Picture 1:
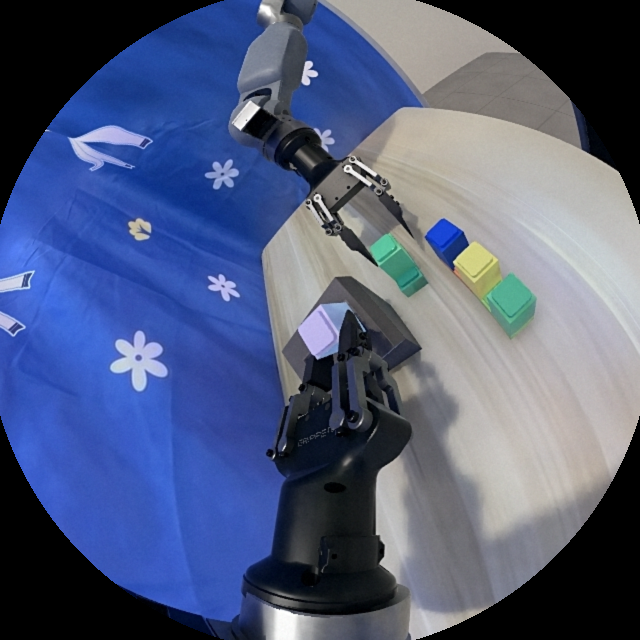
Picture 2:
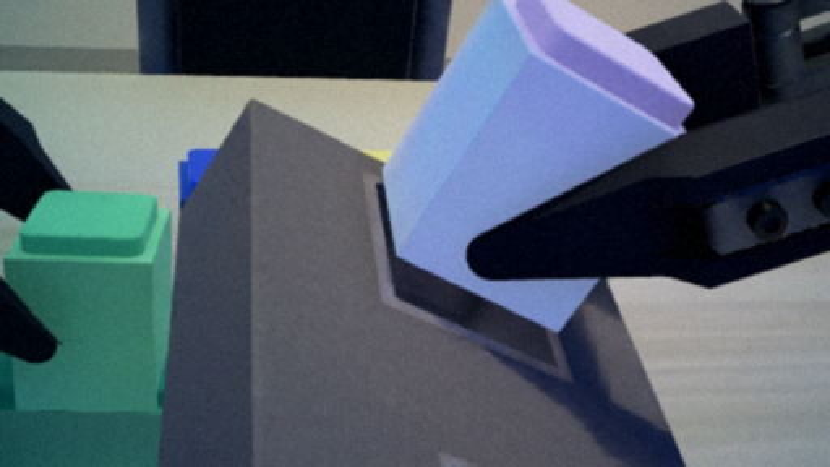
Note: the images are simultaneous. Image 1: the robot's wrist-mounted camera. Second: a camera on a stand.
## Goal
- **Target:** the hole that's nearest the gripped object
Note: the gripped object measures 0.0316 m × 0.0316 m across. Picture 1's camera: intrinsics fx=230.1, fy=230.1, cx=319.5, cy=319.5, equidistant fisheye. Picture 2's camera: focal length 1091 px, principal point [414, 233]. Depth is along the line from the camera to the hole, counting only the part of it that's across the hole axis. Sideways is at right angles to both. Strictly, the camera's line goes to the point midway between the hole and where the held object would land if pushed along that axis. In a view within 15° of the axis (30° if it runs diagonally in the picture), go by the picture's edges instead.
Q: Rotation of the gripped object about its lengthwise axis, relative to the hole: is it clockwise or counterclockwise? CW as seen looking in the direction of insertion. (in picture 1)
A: Clockwise
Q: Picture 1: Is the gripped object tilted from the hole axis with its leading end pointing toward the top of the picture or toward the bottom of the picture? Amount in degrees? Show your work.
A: Leading end at [344, 326]
30 mm back along its center line: [324, 331]
If it were straight, that would be at [323, 334]
The difference has a component of 2.0 px toward the top of the picture
At about 1.24 px/mm, that's 2.0 / 1.24 = 1.6 mm
Its back end leans asin(1.6 / 30) = 3° that way, so its leading end points toward the bottom of the picture
Final answer: Down, 3 deg
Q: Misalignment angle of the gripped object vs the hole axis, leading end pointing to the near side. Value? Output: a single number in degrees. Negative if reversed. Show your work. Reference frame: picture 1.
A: Leading end at [344, 326]
30 mm back along its center line: [324, 331]
If it were straight, that would be at [323, 334]
The difference has a component of 2.1 px to the near side
At about 0.93 px/mm, that's 2.1 / 0.93 = 2.3 mm
Its back end leans asin(2.3 / 30) = 4° that way, so its leading end points to the far side
Final answer: -4
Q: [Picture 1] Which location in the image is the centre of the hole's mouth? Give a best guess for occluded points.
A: [346, 328]
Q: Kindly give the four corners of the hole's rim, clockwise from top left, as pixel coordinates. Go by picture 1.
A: [345, 303], [369, 331], [347, 352], [326, 326]
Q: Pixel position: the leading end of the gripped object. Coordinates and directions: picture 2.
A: [465, 247]
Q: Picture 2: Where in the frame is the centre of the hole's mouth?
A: [463, 272]
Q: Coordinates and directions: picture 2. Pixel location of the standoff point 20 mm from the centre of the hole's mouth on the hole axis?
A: [532, 188]
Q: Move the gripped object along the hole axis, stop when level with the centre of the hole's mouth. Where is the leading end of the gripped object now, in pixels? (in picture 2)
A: [454, 262]
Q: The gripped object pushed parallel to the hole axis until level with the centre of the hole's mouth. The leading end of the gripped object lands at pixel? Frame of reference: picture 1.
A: [346, 325]
